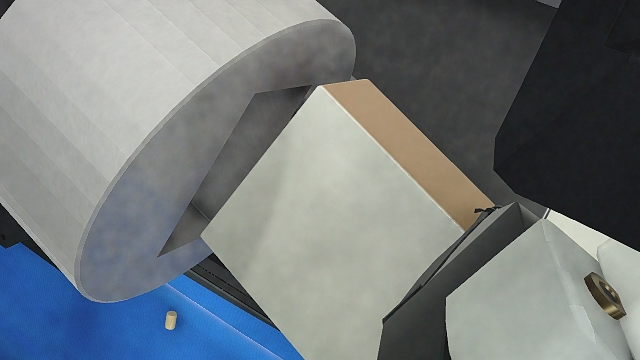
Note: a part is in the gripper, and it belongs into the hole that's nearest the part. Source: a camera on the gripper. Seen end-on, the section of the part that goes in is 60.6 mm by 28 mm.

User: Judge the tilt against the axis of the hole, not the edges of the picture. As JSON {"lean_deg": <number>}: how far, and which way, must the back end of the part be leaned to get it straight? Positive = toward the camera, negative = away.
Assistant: {"lean_deg": 2}

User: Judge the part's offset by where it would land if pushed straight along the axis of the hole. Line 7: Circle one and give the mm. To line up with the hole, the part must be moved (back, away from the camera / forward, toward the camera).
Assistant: Back, away from the camera, 7.9 mm

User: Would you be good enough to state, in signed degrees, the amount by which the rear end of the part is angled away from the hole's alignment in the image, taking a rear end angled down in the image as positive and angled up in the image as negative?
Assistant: +5°

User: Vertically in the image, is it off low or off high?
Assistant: High
